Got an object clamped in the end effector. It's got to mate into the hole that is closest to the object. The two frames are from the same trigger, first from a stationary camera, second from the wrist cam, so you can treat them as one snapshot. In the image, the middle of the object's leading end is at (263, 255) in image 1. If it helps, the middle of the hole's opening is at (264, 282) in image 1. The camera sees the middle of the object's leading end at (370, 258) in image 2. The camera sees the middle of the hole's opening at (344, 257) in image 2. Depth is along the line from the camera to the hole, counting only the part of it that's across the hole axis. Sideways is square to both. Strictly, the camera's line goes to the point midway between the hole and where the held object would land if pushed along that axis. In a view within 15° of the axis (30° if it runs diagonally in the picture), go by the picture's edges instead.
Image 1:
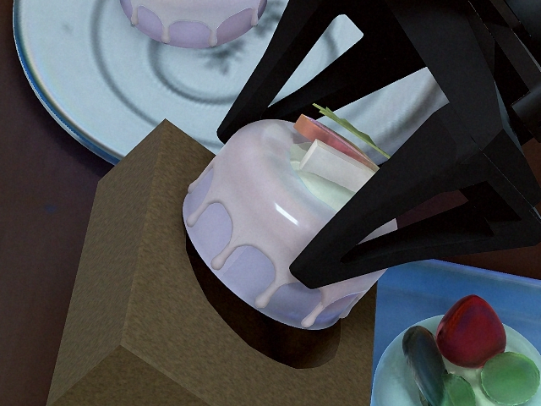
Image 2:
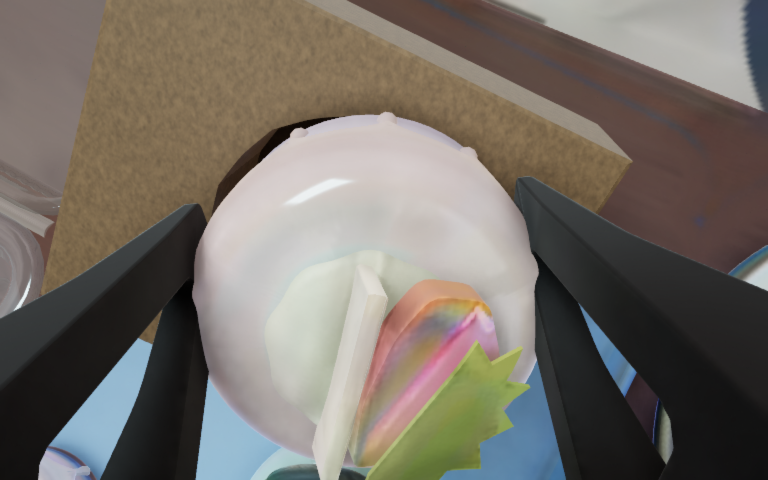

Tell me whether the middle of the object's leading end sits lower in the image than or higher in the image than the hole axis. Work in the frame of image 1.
higher

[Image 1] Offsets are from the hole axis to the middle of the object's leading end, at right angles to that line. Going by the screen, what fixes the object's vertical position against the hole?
Bring it lower
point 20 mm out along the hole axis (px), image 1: (303, 249)
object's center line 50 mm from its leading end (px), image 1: (351, 153)
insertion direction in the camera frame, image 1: [-0.65, 0.57, 0.51]
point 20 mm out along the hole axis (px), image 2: (327, 296)
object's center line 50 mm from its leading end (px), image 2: (366, 380)
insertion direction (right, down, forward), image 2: [0.13, -0.39, 0.91]
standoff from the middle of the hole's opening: 0.005 m
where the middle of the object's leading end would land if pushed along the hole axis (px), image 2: (373, 249)
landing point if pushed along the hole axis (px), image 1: (254, 263)

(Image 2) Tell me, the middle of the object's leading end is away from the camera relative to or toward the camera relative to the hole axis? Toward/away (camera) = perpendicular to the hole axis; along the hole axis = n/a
toward
